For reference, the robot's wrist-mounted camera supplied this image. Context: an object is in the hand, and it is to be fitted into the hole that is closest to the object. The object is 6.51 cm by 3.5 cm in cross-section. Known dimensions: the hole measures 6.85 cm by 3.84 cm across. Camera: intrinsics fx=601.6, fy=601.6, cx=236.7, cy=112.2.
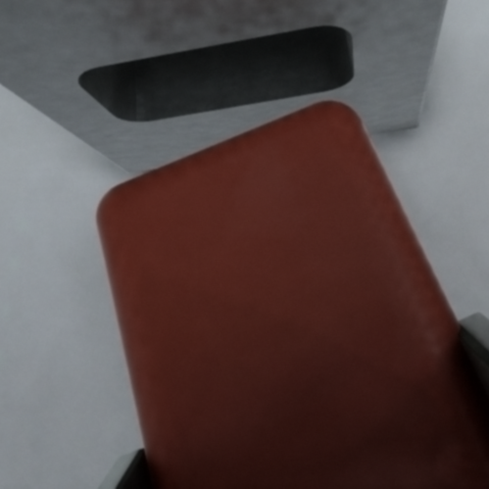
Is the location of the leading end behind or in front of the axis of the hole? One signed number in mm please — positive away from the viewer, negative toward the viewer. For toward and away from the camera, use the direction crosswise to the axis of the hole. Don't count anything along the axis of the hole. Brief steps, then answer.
Leading end at (228, 160), hole at (221, 80)
Gap along the axis ≈ 21.9 mm
Pushed straight in, it lands at (220, 80)
Its miss has a component of 0.1 px toward the viewer
Scale that way ≈ 1.62 px/mm
Offset = 0.1 / 1.62 = 0.1 mm
So: -0.1
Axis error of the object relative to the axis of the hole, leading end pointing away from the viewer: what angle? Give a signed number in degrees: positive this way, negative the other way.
7
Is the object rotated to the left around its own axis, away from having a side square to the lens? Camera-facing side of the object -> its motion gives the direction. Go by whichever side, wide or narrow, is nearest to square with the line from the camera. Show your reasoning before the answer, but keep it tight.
Across its leading end, its midline runs from (121, 203) to (338, 115)
Square to the camera, that would run from (116, 199) to (338, 121)
So it's rolled about 8° to the left
So: yes
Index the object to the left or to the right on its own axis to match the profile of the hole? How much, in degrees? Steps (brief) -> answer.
Across its leading end, its midline runs from (121, 203) to (338, 115)
Matched to the hole, that would run from (120, 203) to (338, 116)
So it's rolled about 1° to the left
So: 1° right
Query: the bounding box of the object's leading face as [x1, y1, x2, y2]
[96, 90, 343, 217]
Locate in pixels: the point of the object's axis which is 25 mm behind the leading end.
(261, 255)
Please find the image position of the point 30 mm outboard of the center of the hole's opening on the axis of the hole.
(232, 192)
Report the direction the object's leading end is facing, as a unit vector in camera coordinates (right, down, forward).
[-0.31, -0.83, 0.46]
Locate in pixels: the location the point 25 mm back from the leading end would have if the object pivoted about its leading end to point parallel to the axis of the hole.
(238, 263)
